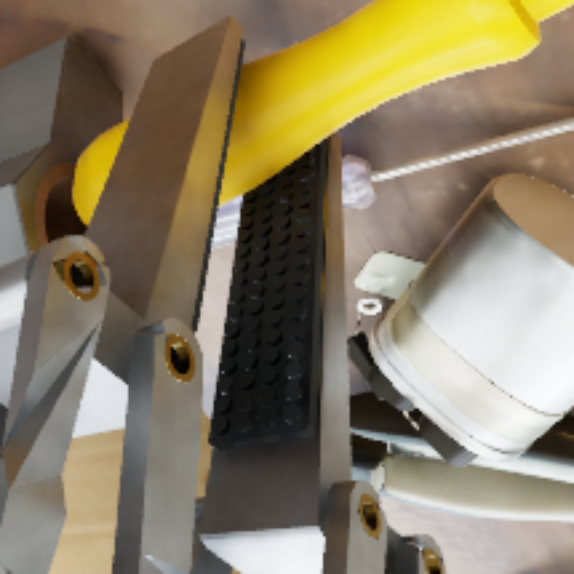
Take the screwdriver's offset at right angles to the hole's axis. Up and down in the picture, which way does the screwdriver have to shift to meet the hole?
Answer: Down
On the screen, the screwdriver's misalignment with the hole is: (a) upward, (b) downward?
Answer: (a) upward
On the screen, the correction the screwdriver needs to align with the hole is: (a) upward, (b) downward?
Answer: (b) downward
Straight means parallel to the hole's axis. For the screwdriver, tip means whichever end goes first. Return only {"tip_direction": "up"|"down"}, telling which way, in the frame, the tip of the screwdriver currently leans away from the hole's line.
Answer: {"tip_direction": "down"}
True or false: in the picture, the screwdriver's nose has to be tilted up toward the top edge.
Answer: True
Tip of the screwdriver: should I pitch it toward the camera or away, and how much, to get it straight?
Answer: Toward, 7°
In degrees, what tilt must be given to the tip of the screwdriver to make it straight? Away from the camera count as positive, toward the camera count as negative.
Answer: -7°
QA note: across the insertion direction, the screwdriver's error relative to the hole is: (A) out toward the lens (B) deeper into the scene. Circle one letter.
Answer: B
